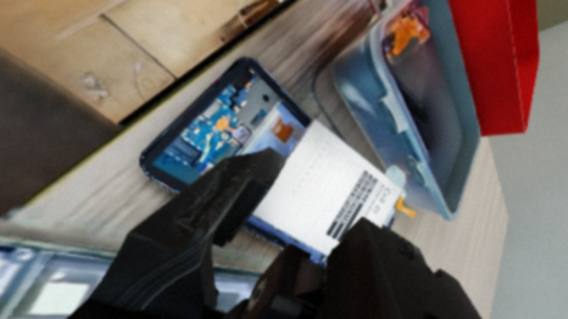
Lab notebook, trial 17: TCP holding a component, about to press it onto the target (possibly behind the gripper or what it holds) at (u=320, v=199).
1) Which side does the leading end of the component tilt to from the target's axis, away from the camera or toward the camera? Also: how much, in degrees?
away, 21°

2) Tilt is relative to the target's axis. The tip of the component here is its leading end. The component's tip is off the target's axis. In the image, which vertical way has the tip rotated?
Up

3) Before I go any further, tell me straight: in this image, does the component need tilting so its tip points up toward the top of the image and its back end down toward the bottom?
No
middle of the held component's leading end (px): (336, 200)
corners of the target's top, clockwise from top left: (123, 167), (247, 48), (396, 212), (364, 292)
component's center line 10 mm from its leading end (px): (342, 202)
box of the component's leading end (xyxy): [246, 117, 404, 274]
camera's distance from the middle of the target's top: 14.1 cm
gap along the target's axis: 17.1 mm
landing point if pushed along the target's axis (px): (319, 199)
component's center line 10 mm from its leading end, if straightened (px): (348, 201)
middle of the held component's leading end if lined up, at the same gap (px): (337, 201)
